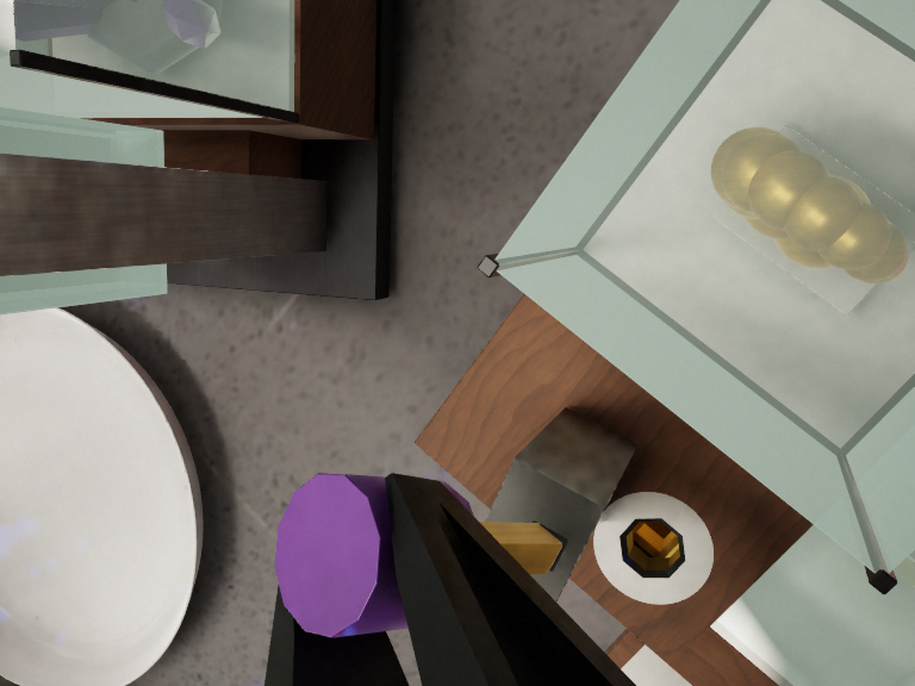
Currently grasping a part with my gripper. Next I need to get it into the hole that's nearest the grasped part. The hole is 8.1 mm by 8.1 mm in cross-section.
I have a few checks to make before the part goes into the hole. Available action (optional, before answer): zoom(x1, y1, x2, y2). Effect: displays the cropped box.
zoom(450, 460, 640, 650)
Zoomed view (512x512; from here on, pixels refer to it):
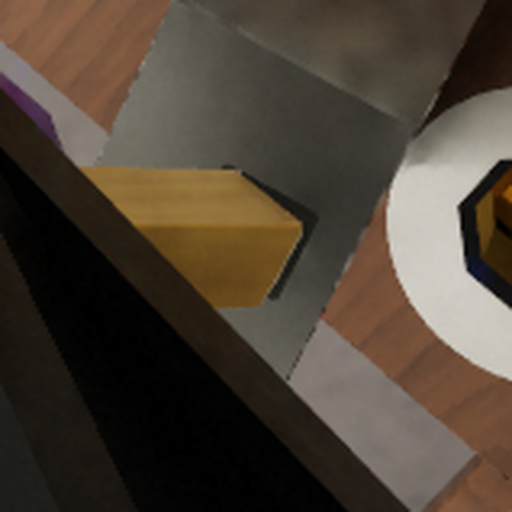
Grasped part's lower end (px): (269, 237)
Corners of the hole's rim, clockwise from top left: (224, 161), (320, 215), (276, 302), (182, 248)
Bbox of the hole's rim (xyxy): [182, 161, 320, 302]
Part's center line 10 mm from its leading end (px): (187, 238)
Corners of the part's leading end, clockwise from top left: (258, 180), (315, 226), (279, 294), (223, 247)
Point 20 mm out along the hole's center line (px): (176, 344)
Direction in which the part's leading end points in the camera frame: [0.64, 0.18, 0.74]
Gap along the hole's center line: 8 mm
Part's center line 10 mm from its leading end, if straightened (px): (233, 293)
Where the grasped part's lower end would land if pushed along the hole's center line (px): (294, 196)
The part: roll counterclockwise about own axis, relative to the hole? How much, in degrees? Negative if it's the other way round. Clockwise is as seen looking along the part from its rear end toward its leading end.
1
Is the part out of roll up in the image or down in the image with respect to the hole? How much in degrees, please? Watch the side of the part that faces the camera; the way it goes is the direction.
1° up
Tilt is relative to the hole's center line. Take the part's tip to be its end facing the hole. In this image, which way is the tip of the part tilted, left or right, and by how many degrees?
Right, 21 degrees
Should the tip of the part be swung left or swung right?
It should be swung left.
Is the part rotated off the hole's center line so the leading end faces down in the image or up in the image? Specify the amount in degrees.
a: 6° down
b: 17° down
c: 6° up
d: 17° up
b
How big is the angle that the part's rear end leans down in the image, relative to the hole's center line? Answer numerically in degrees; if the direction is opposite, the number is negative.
-17
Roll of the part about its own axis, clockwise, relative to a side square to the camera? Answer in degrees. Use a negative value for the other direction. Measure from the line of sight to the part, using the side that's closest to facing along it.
36
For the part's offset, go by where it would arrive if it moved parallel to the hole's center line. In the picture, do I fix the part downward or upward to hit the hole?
Fix it downward in the picture.
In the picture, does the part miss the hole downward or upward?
It misses upward in the picture.
